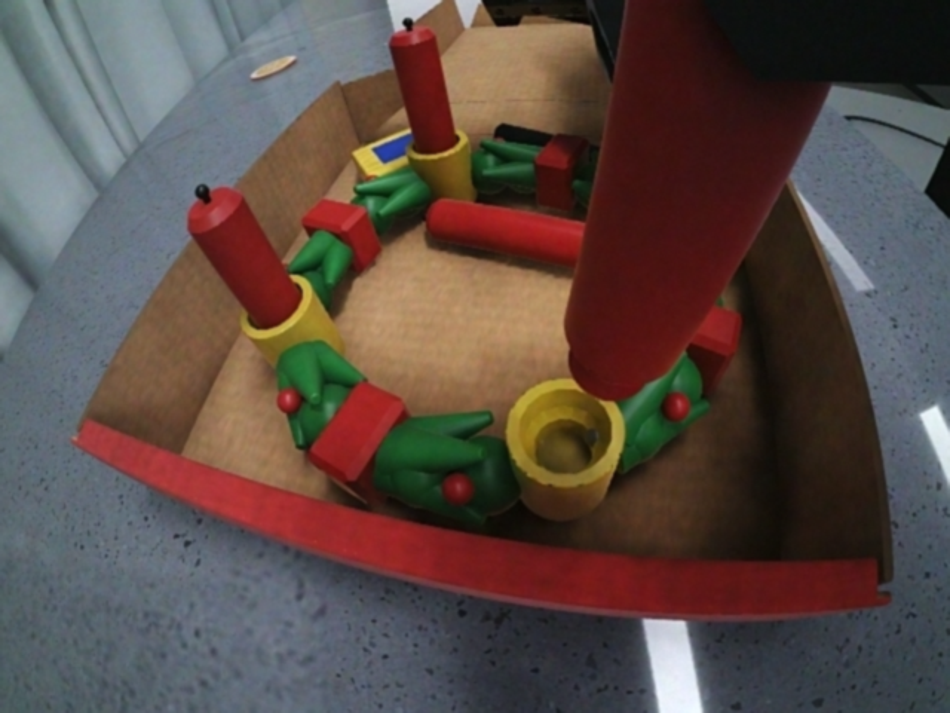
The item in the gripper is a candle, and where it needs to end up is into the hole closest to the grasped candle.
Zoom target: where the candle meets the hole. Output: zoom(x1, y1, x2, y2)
zoom(390, 100, 860, 570)
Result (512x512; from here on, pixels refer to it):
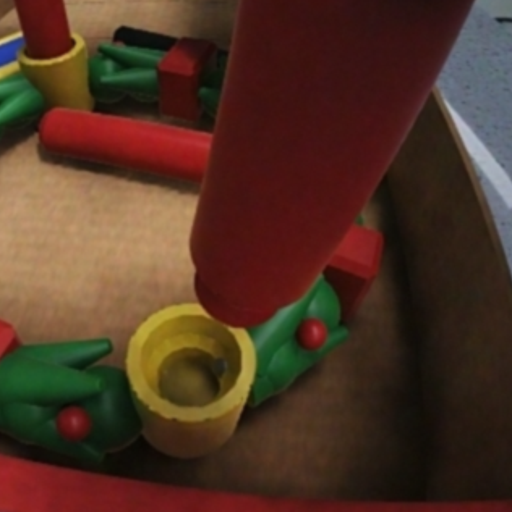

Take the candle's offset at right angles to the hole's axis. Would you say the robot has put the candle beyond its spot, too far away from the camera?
No

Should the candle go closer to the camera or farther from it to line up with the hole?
Farther

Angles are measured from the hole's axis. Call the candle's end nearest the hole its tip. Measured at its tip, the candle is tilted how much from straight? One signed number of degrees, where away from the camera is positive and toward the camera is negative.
+3°

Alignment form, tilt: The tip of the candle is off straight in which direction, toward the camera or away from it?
The tip is off straight by 3° away from the camera.

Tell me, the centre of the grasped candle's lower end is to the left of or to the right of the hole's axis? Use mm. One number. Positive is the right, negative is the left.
+5.6

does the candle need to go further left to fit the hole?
yes

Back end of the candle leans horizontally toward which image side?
Right

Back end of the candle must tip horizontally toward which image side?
Left

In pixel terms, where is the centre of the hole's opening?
(191, 358)

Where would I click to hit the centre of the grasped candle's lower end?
(236, 291)

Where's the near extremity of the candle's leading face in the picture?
(232, 331)

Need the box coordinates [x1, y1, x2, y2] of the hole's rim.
[140, 314, 241, 406]

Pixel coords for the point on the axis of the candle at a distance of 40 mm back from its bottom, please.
(340, 31)

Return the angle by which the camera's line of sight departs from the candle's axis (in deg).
32°

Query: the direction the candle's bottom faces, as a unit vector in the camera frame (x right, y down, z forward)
[0.02, 0.50, 0.86]

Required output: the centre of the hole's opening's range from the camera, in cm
9.0 cm

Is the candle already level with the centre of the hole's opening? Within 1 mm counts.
No

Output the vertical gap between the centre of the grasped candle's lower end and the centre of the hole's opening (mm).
25.2 mm

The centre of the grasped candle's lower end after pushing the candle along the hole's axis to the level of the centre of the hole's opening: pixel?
(221, 367)

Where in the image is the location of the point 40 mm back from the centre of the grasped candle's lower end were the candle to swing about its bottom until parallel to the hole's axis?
(271, 9)
